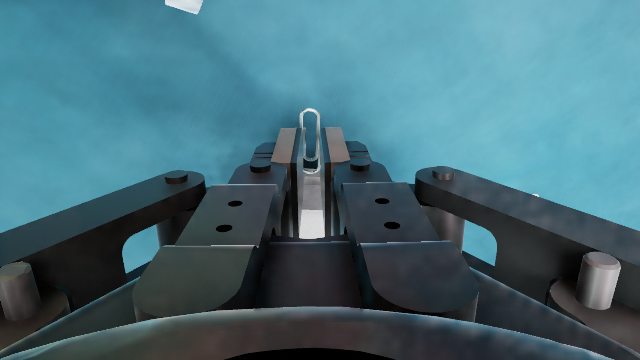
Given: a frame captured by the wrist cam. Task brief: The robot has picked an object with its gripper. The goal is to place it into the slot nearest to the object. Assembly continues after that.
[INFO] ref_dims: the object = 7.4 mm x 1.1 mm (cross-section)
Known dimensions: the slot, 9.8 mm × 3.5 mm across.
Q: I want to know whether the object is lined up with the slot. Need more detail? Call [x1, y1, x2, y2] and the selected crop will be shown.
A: [270, 90, 380, 200]
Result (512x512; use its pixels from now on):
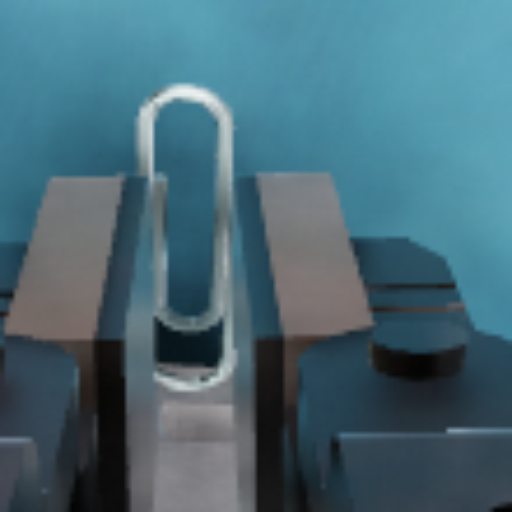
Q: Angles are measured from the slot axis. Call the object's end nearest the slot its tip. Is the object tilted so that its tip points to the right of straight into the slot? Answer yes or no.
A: yes
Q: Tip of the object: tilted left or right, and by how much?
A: Right by 13°
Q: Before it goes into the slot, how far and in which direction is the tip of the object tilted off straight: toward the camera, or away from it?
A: 4° toward the camera
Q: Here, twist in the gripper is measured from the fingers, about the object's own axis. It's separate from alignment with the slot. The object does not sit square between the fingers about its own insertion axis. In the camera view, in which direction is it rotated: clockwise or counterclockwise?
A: Clockwise
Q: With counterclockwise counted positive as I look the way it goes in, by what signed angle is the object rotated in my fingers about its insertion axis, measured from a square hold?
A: -6°
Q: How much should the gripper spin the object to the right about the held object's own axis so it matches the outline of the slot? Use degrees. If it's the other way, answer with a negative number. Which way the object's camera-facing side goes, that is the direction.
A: +14
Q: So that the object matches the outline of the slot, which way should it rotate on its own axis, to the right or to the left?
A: Right
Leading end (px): (184, 388)
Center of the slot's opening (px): (223, 422)
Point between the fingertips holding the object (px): (194, 345)
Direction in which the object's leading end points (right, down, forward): [-0.04, 0.71, 0.71]
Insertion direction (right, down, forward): [-0.24, 0.59, 0.77]
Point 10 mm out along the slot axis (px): (255, 342)
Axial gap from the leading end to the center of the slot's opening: 3.0 mm
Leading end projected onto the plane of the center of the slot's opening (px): (175, 412)
